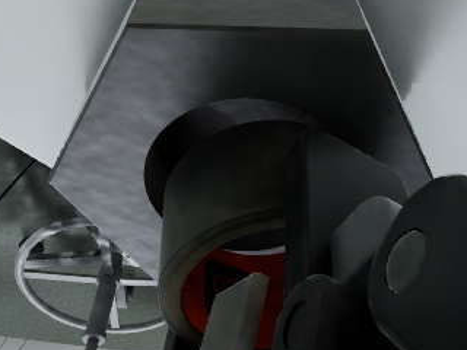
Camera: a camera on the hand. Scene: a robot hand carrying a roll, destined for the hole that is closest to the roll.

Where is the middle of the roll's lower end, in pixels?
(266, 200)

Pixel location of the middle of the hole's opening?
(246, 183)

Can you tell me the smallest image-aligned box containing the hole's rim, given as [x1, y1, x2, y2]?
[144, 98, 347, 251]

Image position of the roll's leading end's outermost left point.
(164, 208)

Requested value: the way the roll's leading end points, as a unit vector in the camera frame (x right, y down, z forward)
[-0.13, -0.61, 0.78]

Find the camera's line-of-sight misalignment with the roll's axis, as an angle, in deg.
44°

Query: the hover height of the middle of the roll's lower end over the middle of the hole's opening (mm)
2.8 mm

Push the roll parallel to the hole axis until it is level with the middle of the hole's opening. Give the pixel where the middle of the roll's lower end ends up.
(265, 192)

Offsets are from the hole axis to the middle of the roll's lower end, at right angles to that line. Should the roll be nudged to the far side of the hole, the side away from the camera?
No

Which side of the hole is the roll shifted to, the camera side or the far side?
The far side, 2.8 mm.

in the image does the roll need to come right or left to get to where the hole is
left
